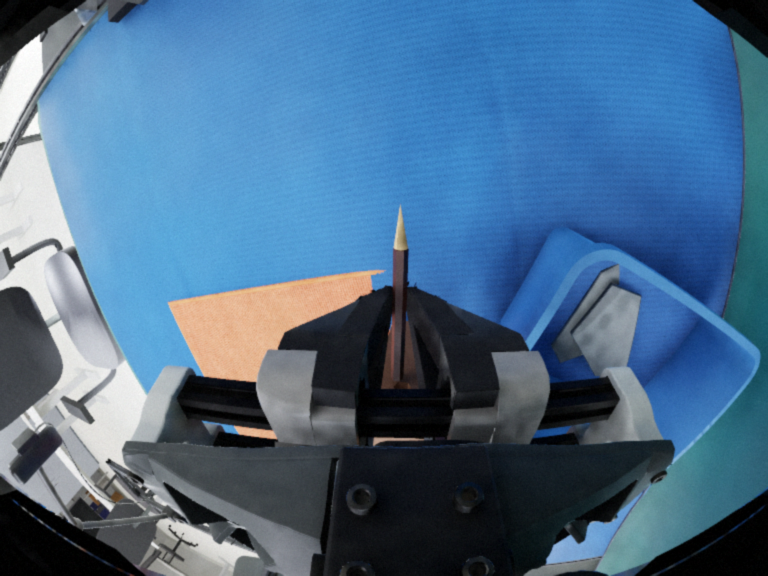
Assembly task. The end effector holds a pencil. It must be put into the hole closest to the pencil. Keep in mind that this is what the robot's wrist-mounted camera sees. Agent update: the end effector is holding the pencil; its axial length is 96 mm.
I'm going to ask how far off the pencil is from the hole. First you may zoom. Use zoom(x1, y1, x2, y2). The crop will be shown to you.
zoom(330, 320, 430, 420)
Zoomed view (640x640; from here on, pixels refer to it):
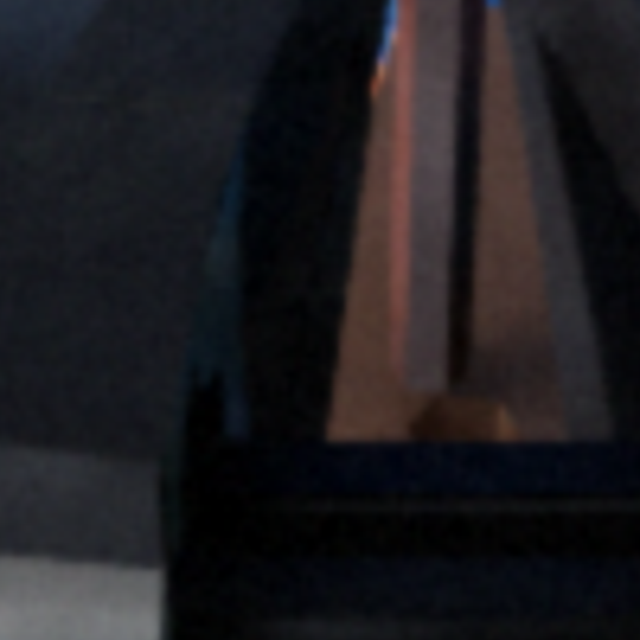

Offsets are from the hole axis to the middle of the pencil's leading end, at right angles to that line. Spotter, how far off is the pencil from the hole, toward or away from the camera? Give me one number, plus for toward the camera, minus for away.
-5 mm

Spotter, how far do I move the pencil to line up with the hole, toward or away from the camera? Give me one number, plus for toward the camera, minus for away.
+5 mm
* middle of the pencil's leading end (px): (429, 371)
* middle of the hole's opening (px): (463, 433)
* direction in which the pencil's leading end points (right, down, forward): [-0.01, 0.89, 0.45]
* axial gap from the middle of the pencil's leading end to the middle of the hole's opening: 2 mm
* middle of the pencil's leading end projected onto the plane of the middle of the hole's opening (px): (428, 390)
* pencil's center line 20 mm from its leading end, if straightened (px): (439, 188)
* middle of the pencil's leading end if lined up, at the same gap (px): (465, 414)
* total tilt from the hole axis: 1°
